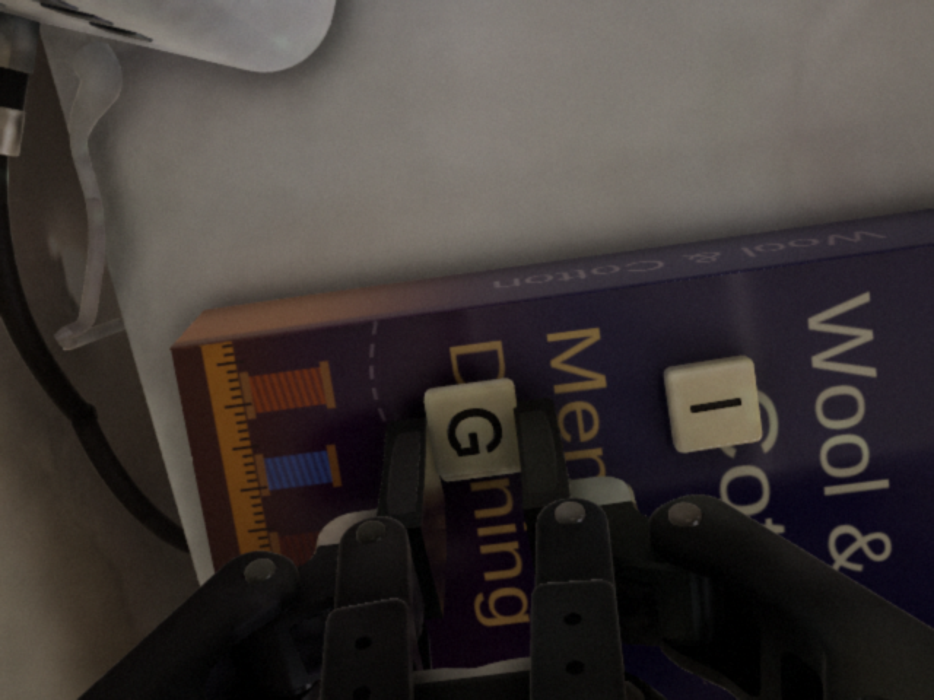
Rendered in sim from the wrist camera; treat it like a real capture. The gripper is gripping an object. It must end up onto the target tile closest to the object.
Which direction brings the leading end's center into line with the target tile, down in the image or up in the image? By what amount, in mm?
Down, 4.3 mm

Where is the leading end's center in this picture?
(474, 424)

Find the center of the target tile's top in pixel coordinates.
(477, 437)

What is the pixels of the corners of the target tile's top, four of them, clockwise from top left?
(427, 401), (514, 388), (526, 472), (440, 484)

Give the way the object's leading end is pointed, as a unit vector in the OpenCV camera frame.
[0.02, -0.26, 0.97]

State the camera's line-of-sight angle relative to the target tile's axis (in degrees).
15°

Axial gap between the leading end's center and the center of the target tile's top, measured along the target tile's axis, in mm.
Can't tell exactly when looking along the axis: roughly 0 to 11 mm. A side view would help.

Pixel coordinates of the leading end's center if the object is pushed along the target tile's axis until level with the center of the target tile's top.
(475, 418)

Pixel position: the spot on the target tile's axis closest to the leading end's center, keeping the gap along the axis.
(476, 444)

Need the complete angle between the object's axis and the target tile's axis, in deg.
6°

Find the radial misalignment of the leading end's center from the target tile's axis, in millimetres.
4.3 mm
